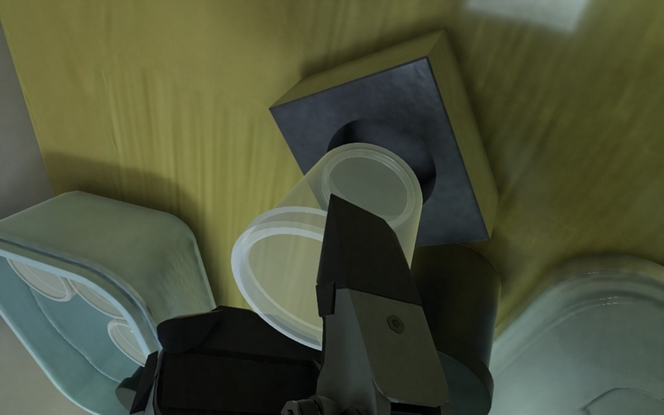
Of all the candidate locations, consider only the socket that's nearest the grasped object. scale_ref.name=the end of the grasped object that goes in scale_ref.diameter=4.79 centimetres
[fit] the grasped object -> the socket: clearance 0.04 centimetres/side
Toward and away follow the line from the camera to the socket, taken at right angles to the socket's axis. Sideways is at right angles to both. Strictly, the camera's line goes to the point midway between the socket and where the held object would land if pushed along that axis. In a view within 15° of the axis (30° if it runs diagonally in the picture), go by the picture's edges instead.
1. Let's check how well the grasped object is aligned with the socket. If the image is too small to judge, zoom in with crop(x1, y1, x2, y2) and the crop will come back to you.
crop(290, 50, 620, 380)
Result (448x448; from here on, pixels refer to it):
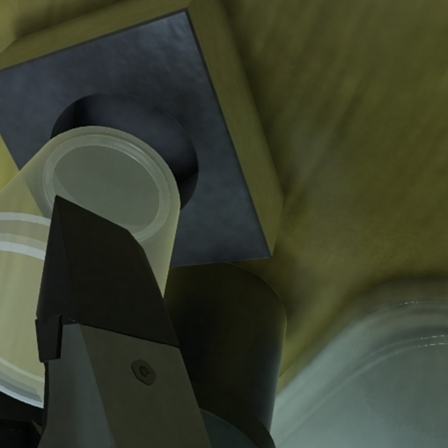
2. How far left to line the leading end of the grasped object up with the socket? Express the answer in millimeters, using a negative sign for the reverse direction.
0.2
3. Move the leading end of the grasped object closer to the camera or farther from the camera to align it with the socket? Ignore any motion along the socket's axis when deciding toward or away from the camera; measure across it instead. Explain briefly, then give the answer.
Leading end at [106, 189], socket at [121, 163]
Gap along the axis ≈ 17.6 mm
Pushed straight in, it lands at [124, 158]
Its miss has a component of 5.9 px closer to the camera
Scale that way ≈ 2.58 px/mm
Offset = 5.9 / 2.58 = 2.3 mm
=> Farther
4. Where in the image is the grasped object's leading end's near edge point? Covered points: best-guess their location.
[137, 135]
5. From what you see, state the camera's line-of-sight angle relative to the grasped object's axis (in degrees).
40 degrees
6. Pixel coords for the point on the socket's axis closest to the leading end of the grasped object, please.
[102, 194]
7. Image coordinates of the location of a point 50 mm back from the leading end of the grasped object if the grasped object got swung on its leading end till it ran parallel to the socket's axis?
[38, 307]
